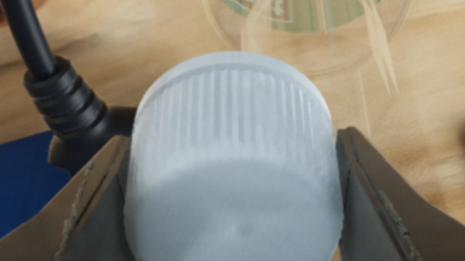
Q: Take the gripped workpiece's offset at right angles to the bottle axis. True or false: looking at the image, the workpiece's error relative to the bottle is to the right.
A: False
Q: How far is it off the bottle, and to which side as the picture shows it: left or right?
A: 14.5 mm to the left
